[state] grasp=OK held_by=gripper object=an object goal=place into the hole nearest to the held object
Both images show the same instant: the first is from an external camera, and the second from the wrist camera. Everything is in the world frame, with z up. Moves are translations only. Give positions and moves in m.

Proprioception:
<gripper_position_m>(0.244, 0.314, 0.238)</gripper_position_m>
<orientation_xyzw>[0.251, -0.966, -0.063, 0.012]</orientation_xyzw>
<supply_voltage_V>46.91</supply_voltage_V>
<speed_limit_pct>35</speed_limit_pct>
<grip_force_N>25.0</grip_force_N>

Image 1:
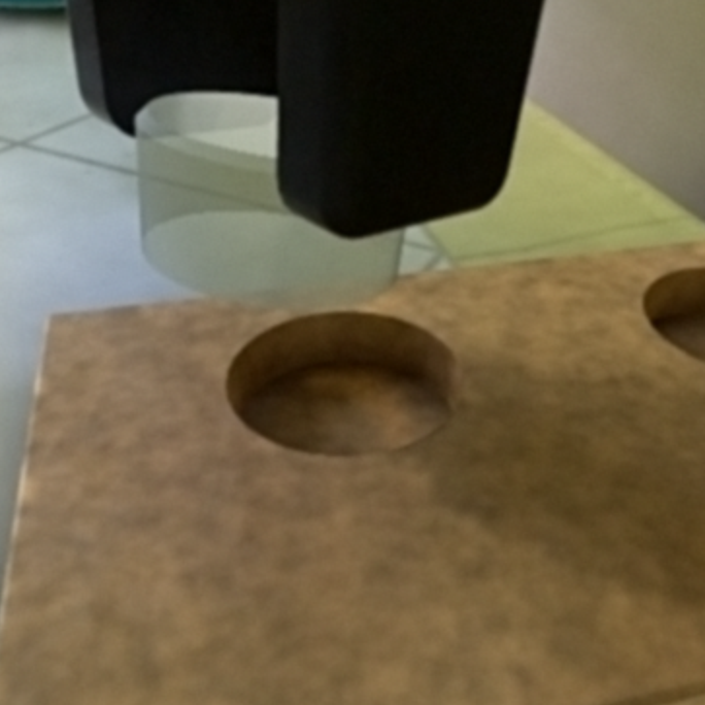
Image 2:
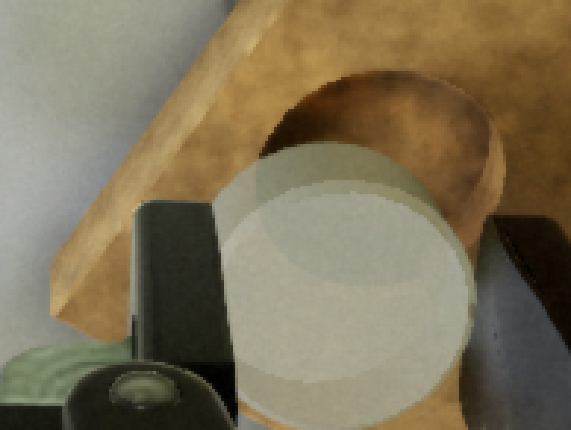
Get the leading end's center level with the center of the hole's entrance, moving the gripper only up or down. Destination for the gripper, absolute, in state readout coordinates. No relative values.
(0.244, 0.314, 0.225)

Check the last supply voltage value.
46.91 V

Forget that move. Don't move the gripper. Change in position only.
(0.000, 0.000, 0.000)
